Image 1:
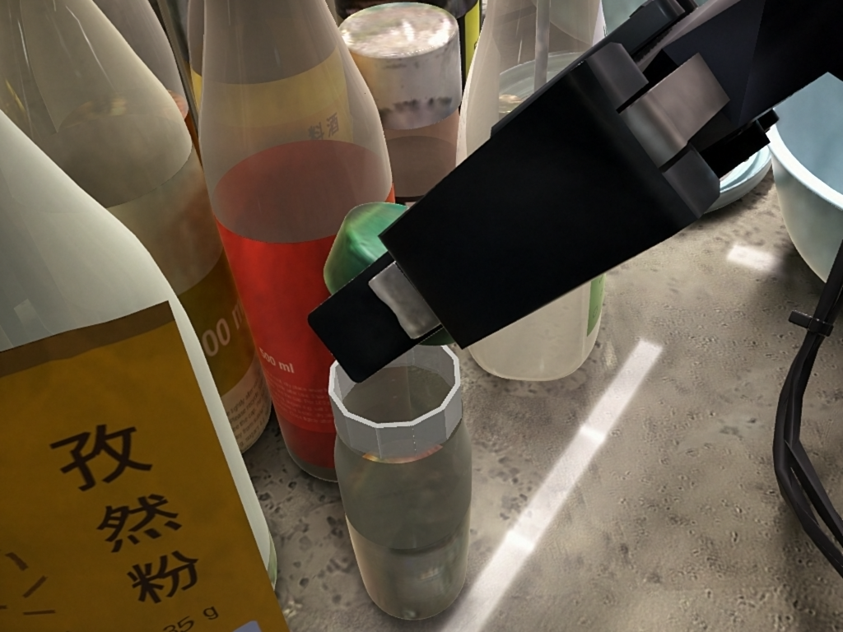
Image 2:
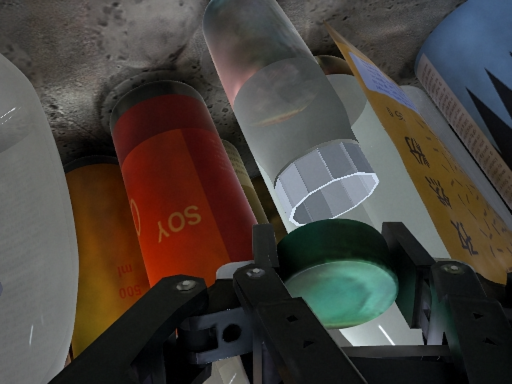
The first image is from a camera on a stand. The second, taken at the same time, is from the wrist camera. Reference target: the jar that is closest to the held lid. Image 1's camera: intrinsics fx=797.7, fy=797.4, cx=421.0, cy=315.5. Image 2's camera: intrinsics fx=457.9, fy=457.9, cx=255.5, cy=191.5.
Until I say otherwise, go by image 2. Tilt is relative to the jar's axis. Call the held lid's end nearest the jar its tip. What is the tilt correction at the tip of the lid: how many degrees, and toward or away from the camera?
25.4° toward the camera
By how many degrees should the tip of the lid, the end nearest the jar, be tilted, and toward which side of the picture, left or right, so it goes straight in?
11.0° to the left
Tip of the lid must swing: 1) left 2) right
1
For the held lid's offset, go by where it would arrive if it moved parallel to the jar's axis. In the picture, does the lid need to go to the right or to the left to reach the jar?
It needs to go to the right.
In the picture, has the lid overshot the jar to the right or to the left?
It has overshot to the left.
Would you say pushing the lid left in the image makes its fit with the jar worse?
Yes
